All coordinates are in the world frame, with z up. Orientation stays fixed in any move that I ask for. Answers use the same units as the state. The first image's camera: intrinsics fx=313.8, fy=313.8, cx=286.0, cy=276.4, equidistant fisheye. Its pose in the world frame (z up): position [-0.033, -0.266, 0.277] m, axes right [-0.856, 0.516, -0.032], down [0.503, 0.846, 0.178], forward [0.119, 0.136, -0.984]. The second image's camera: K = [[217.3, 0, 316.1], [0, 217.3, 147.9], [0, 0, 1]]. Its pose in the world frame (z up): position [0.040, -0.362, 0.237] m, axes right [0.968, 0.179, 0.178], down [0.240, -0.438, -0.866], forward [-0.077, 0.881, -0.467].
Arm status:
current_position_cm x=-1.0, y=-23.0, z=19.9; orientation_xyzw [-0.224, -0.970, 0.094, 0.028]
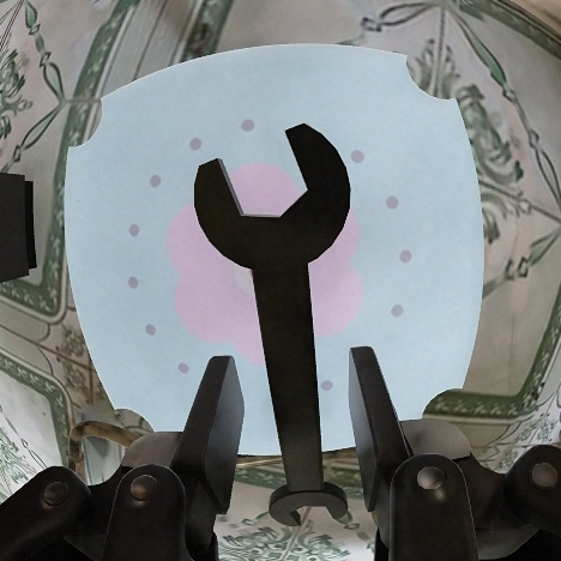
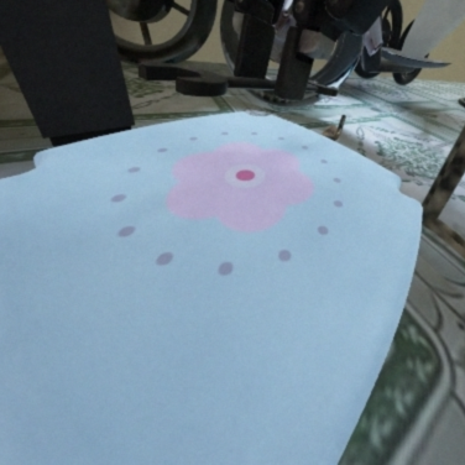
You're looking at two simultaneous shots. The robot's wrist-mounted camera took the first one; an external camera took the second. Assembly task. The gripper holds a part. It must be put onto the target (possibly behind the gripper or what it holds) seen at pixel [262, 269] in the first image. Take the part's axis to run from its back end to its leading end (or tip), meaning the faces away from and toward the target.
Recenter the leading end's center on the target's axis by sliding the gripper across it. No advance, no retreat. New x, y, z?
x=-1.2, y=-26.2, z=19.9

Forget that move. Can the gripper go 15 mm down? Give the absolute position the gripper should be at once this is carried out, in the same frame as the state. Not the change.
x=-1.0, y=-23.0, z=18.4

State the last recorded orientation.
[-0.224, -0.970, 0.094, 0.028]
